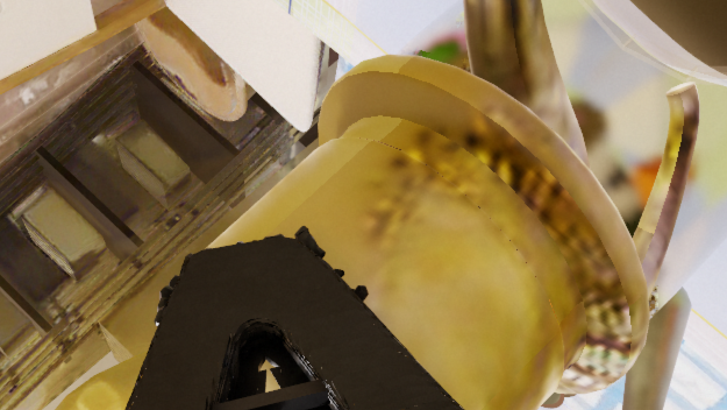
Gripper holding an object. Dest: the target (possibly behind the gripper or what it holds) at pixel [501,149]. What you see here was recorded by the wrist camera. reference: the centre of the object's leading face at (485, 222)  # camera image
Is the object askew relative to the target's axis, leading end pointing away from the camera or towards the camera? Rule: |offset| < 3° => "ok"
ok
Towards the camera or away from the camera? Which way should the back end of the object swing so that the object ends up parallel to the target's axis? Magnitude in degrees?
1° away
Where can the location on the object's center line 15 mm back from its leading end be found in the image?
(423, 281)
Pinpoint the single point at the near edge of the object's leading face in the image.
(576, 143)
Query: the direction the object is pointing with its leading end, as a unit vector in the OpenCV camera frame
[0.67, -0.64, 0.37]
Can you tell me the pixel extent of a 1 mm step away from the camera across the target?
3.3
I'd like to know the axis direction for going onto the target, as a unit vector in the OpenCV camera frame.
[0.68, -0.65, 0.35]
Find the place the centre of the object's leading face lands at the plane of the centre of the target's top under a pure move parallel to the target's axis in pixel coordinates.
(529, 180)
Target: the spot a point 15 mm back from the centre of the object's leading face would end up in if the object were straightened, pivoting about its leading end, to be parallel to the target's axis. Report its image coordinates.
(423, 281)
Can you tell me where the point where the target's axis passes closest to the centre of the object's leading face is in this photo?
(457, 190)
